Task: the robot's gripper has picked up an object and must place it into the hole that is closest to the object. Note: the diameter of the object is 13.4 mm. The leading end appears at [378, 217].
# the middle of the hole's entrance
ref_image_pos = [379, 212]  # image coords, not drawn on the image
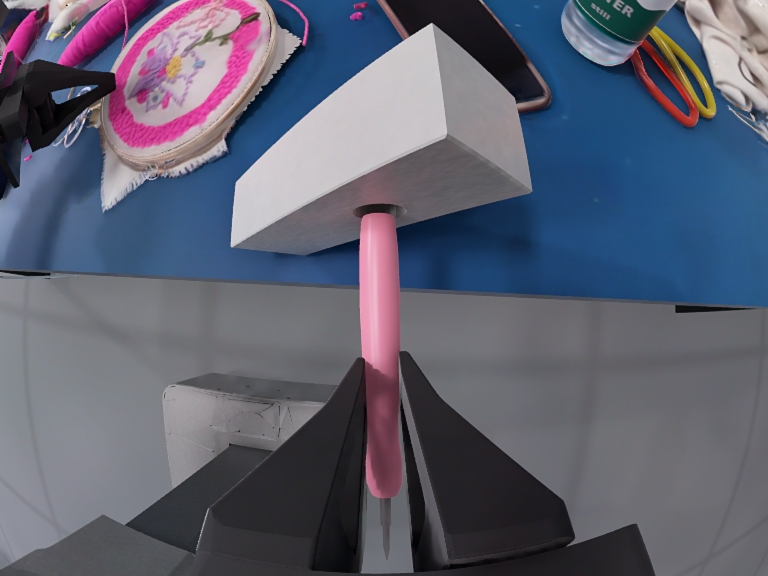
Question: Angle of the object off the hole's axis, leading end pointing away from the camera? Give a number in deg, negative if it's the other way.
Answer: -1
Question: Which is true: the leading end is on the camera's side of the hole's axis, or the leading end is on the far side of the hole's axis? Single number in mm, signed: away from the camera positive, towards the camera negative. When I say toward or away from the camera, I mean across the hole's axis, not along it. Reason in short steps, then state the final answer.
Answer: Leading end at [378, 217], hole at [379, 212]
Gap along the axis ≈ 0.4 mm
Pushed straight in, it lands at [378, 216]
Its miss has a component of 3.9 px away from the camera
Scale that way ≈ 0.88 px/mm
Offset = 3.9 / 0.88 = 4.4 mm
Answer: +4.4
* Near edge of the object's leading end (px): [377, 212]
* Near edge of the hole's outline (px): [379, 203]
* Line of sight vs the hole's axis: 72°
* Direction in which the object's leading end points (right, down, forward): [-0.02, -1.00, 0.07]
